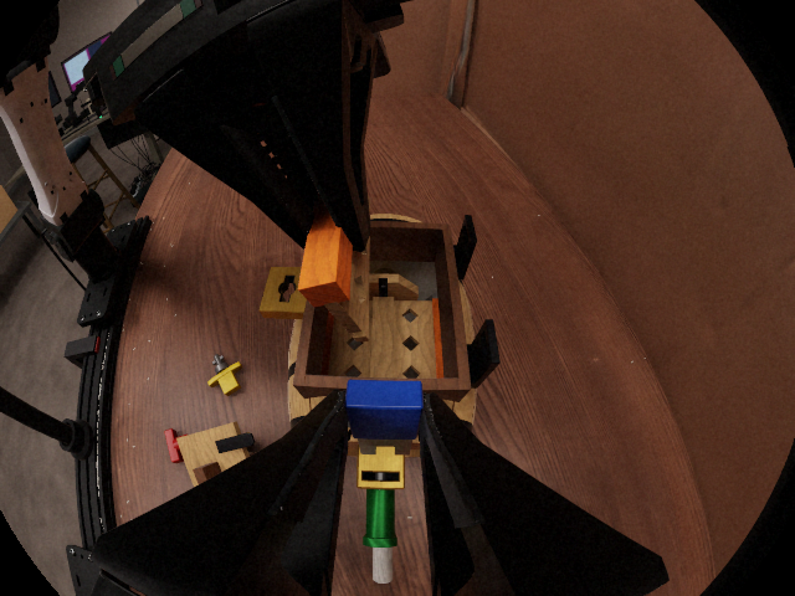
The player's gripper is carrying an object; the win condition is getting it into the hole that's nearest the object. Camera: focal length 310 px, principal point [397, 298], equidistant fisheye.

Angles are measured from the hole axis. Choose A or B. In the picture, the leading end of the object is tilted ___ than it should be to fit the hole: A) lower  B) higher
A
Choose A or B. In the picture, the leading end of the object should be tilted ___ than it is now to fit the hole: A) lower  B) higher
B
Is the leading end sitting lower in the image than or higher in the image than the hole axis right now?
higher
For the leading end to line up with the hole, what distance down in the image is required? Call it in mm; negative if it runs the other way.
10
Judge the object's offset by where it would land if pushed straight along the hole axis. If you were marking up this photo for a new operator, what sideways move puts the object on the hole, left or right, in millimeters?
Left, 2 mm
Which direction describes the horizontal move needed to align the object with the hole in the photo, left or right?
Left
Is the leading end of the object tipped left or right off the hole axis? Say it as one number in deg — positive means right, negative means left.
1.2
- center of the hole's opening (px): [380, 476]
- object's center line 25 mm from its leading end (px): [384, 429]
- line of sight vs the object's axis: 19.5°
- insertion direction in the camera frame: [-0.05, 0.55, 0.83]
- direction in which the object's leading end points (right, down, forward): [-0.03, 0.74, 0.67]
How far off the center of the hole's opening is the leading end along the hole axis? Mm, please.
Unclear when looking along the axis: probably 42 to 61 mm. A look from the side would settle it.
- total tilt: 14.7°
